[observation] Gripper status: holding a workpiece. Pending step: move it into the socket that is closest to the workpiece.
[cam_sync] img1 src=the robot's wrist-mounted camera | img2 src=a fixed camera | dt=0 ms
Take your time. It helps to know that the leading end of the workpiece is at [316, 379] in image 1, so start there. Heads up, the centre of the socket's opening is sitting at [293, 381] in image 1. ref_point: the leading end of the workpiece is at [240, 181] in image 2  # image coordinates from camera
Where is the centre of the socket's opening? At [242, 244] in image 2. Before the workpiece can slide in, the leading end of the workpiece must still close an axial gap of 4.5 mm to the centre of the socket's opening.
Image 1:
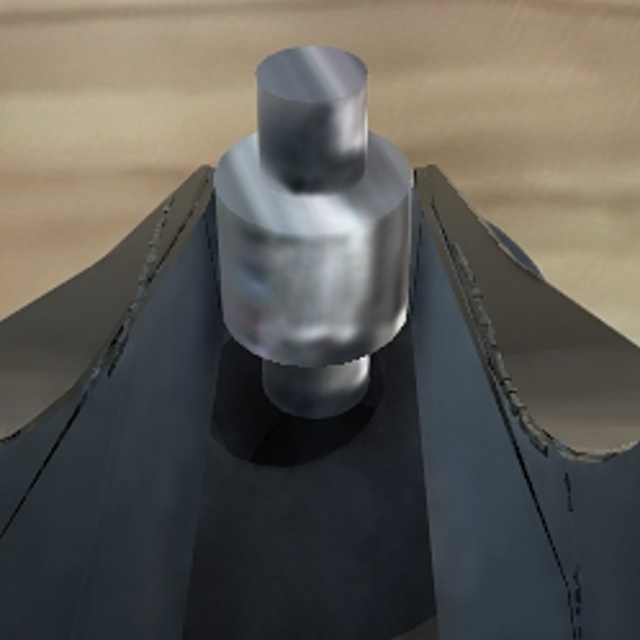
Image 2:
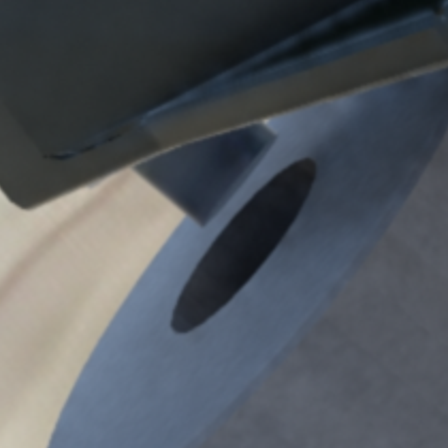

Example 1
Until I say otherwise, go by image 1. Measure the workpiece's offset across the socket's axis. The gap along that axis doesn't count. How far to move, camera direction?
4.4 mm away from the camera.

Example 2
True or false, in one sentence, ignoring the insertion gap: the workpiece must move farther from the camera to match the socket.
True, it must move farther from the camera.

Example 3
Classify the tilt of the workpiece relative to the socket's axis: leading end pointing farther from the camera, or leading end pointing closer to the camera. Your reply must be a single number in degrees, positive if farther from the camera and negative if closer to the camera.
-7

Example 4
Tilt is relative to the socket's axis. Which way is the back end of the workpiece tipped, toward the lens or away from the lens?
Away from the lens

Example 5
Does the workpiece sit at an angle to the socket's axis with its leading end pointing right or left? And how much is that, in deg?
Left, 14 deg

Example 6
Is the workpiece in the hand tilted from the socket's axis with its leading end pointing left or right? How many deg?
Left, 14 deg

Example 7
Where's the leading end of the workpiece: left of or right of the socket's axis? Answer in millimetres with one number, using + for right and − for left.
+2.7

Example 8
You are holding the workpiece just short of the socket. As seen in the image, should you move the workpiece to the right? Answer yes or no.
No
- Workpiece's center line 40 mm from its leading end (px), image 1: [311, 98]
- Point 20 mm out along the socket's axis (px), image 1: [255, 280]
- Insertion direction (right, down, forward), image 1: [0.19, 0.77, 0.61]
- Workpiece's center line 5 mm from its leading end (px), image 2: [203, 151]
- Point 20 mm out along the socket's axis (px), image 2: [95, 126]
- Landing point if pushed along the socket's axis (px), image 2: [271, 207]
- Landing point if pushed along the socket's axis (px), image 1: [323, 400]
